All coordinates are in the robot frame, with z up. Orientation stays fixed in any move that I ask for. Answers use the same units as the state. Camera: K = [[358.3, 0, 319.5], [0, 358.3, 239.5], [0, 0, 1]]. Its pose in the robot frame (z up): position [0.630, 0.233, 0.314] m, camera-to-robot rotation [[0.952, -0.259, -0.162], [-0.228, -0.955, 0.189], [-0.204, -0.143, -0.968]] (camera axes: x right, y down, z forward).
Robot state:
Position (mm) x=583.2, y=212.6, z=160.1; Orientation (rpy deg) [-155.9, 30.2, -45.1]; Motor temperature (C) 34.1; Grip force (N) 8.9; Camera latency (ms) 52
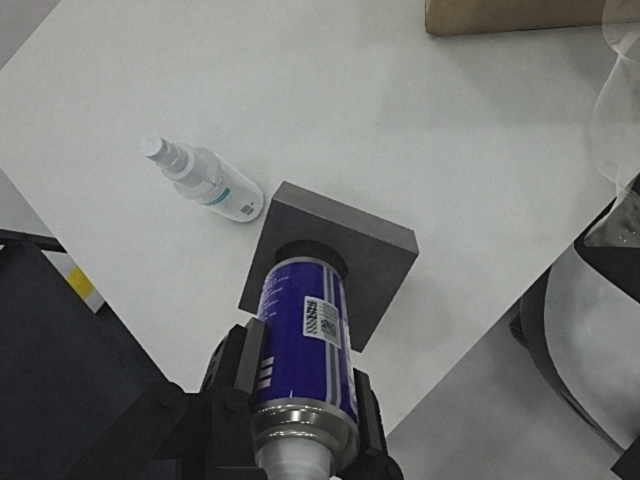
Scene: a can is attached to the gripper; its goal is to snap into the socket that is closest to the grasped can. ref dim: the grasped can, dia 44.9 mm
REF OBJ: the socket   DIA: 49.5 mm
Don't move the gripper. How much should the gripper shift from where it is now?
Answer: x=0.0, y=0.0, z=0.0

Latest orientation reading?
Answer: [-155.9, 30.2, -45.1]
